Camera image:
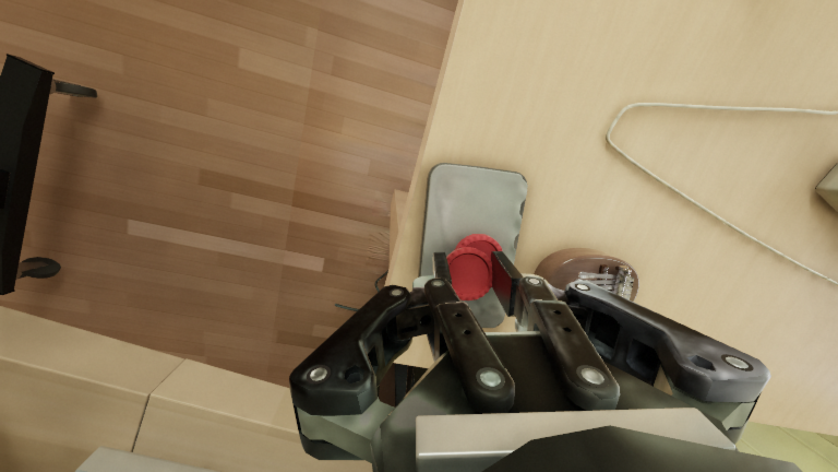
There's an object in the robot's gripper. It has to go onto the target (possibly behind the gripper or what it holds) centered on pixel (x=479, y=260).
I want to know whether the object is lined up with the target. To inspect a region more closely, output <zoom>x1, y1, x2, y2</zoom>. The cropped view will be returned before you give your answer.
<zoom>390, 200, 530, 340</zoom>
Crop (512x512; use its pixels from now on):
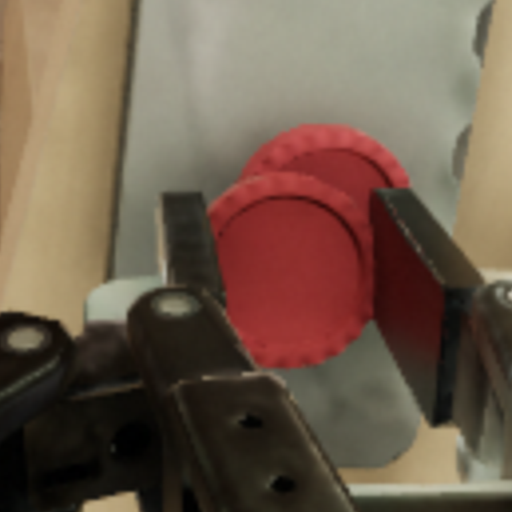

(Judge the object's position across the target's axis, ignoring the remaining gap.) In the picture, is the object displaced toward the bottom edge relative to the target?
Yes

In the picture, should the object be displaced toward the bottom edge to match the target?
No

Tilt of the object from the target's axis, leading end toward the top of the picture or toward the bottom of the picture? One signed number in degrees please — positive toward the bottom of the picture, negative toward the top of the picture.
12

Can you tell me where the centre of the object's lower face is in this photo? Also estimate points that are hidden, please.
(280, 266)

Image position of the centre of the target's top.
(327, 220)

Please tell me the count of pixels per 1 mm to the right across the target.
5.6

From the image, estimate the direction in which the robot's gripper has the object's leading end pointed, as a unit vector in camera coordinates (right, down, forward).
[0.00, -0.05, 1.00]

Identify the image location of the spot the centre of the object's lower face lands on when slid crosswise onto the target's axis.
(337, 232)

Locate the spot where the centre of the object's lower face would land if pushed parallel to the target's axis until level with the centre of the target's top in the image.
(271, 253)

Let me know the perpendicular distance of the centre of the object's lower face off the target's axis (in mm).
11.3 mm
